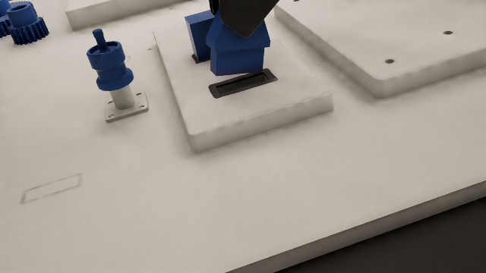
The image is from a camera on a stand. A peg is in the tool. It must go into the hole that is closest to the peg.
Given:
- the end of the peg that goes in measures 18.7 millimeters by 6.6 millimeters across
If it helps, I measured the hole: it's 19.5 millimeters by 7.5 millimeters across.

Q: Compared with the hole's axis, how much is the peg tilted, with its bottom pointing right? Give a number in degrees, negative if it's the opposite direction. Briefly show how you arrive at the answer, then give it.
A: Bottom at (236, 70)
10 mm back along its center line: (237, 44)
If it were straight, that would be at (231, 46)
The difference has a component of 6.8 px right
At about 2.77 px/mm, that's 6.8 / 2.77 = 2.5 mm
Its tail end leans asin(2.5 / 10) = 14° that way, so its bottom points left
Answer: -14
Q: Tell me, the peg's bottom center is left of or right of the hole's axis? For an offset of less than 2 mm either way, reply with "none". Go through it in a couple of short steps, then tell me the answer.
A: Bottom at (236, 70), hole at (242, 83)
Gap along the axis ≈ 4.0 mm
Pushed straight in, it lands at (238, 80)
Its miss has a component of 2.8 px left
Scale that way ≈ 2.67 px/mm
Offset = 2.8 / 2.67 = 1.0 mm
Answer: none
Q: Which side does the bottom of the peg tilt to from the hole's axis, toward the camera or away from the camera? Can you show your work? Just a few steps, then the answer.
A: Bottom at (236, 70)
10 mm back along its center line: (237, 44)
If it were straight, that would be at (231, 46)
The difference has a component of 0.7 px away from the camera
At about 1.04 px/mm, that's 0.7 / 1.04 = 0.7 mm
Its tail end leans asin(0.7 / 10) = 4° that way, so its bottom points toward the camera
Answer: toward
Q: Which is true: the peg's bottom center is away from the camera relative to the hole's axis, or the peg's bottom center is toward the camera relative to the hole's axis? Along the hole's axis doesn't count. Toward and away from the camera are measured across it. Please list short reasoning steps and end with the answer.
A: Bottom at (236, 70), hole at (242, 83)
Gap along the axis ≈ 4.0 mm
Pushed straight in, it lands at (238, 80)
Its miss has a component of 3.2 px away from the camera
Scale that way ≈ 1.18 px/mm
Offset = 3.2 / 1.18 = 2.7 mm
Answer: away
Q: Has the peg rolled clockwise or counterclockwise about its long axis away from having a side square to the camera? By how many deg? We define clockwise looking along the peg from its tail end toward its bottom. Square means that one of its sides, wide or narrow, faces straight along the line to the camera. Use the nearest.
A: counterclockwise, 24 deg
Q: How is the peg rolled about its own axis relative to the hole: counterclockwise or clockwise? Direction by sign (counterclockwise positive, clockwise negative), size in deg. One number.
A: 8
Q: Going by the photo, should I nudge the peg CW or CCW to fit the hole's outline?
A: Nudge it 8° CW.
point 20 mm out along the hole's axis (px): (231, 32)
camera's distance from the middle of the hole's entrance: 17.0 cm
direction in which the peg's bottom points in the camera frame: [-0.05, 0.88, 0.48]
